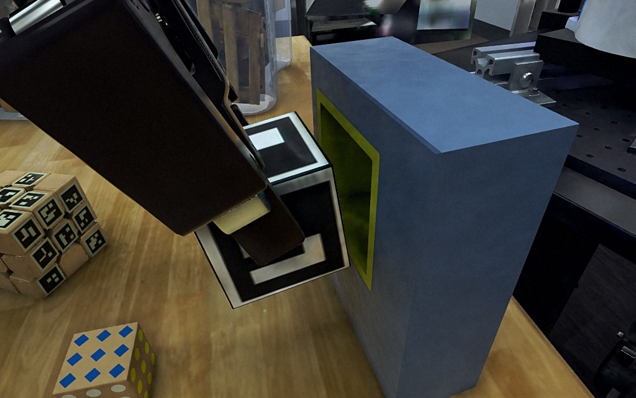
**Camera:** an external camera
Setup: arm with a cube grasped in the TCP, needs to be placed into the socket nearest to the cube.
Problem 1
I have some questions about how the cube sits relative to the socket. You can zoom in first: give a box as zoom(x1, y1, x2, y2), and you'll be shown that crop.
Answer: zoom(120, 0, 460, 340)
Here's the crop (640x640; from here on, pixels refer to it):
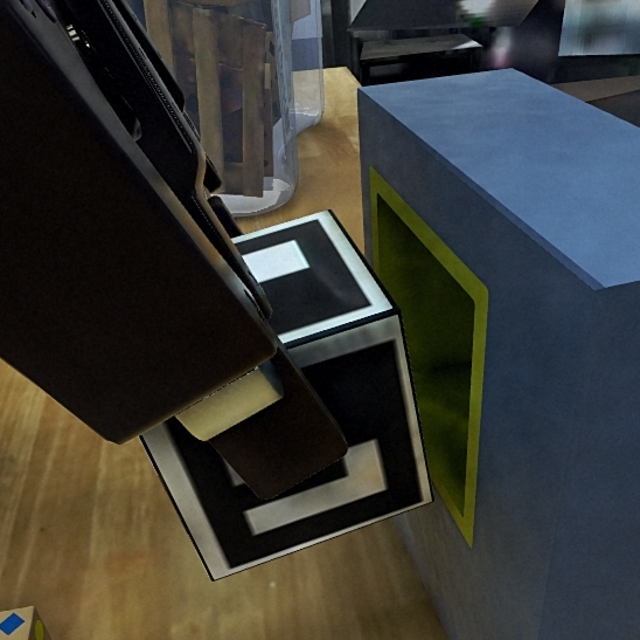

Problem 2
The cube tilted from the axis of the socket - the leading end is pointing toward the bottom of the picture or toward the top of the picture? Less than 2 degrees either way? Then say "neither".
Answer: up

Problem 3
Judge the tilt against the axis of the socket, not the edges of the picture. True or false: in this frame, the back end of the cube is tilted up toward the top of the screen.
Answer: False

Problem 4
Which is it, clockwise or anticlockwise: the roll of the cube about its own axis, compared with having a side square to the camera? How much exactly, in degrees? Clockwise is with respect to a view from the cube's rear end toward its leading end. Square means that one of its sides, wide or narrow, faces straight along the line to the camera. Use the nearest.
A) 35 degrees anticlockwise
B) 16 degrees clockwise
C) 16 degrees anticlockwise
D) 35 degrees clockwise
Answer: D

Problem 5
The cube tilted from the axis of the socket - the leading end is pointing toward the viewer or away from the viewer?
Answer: toward

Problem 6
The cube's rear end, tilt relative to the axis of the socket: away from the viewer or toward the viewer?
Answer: away

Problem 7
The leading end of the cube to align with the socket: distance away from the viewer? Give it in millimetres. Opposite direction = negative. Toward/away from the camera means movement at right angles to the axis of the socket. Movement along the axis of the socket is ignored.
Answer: -7.9

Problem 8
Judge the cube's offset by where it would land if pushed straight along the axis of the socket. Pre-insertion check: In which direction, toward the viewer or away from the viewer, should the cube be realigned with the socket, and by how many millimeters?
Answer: Toward the viewer, 7.9 mm

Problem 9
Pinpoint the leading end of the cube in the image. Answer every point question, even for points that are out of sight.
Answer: (382, 350)

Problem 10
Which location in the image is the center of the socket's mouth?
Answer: (418, 350)

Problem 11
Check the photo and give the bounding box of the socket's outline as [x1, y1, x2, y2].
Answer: [376, 191, 475, 519]

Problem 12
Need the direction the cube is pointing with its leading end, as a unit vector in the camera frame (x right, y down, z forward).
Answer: [0.94, -0.31, 0.14]

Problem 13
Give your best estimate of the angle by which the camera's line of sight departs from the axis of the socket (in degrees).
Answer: 73 degrees

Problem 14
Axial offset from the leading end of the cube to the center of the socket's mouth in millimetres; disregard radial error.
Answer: 6.9 mm

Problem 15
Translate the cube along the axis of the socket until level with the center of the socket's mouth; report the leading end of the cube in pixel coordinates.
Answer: (408, 344)

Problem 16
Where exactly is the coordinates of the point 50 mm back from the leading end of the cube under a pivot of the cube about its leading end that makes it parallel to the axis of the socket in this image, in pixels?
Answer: (181, 393)
